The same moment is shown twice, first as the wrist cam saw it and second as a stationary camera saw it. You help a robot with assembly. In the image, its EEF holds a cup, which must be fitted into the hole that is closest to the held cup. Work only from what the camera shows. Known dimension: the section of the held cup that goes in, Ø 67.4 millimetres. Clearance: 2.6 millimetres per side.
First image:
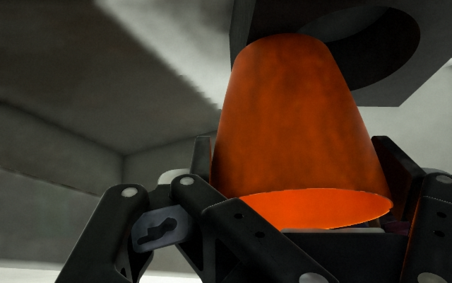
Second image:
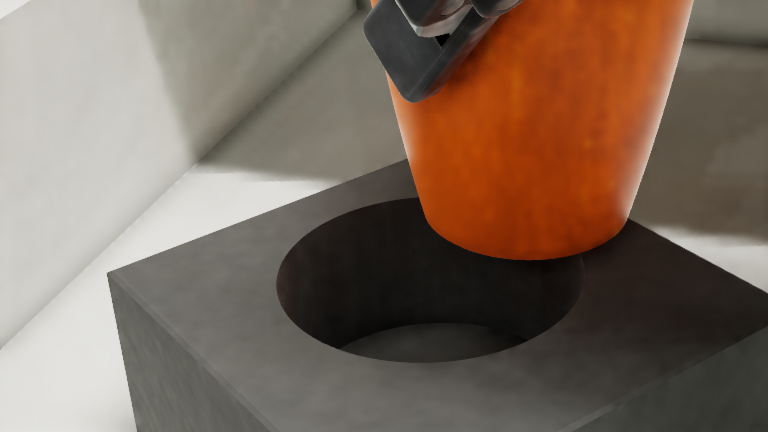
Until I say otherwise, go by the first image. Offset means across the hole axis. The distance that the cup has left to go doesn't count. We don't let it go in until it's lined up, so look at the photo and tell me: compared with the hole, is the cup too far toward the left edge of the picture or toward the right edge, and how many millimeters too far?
Toward the left edge, 32 mm
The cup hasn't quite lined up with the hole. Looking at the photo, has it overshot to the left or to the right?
It has overshot to the left.
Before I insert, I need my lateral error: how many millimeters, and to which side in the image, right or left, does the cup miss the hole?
32 mm, left
